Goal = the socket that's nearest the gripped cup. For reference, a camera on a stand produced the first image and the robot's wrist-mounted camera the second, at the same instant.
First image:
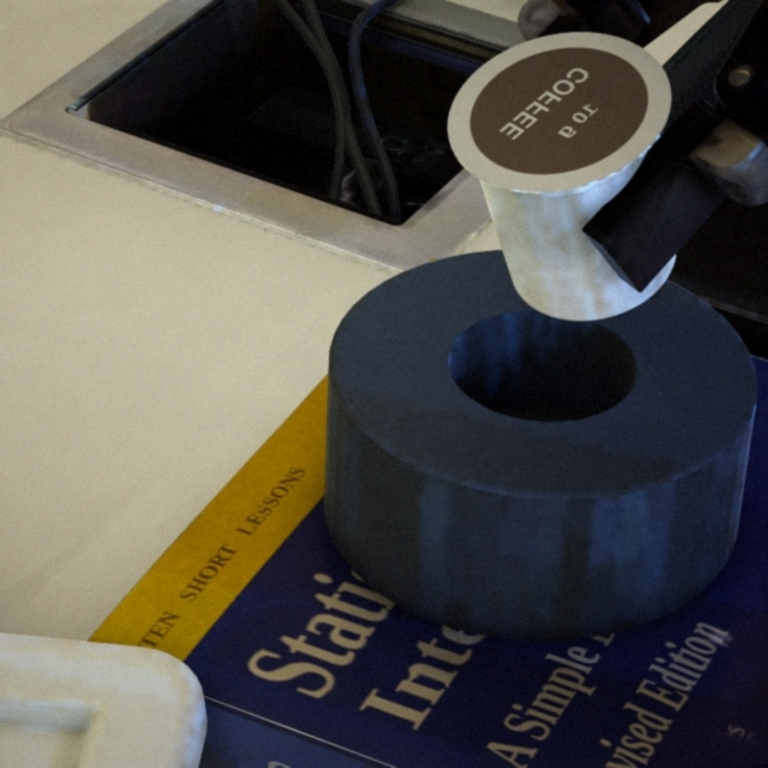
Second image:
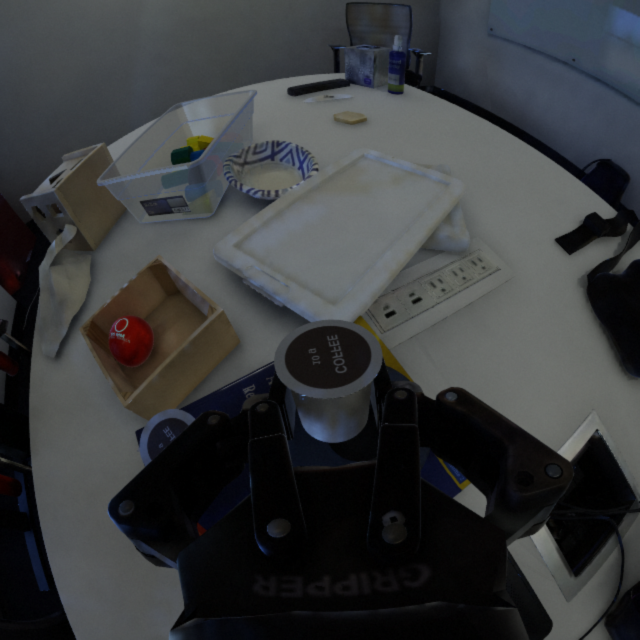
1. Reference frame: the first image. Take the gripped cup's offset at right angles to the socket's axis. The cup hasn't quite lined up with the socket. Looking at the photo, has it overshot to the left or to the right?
It has overshot to the right.
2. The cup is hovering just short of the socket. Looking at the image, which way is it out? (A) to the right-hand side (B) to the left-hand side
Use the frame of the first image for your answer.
A
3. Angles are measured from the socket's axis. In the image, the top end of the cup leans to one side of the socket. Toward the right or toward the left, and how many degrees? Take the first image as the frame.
Toward the left, 13°
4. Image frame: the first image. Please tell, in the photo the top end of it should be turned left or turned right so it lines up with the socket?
right
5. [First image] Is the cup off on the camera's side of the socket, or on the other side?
the camera's side
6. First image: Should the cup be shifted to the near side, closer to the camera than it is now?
No
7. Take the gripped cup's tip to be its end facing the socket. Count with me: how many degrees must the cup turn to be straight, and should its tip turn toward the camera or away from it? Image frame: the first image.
14 degrees, toward the camera.
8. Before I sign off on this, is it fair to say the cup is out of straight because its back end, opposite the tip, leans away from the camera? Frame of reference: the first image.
No
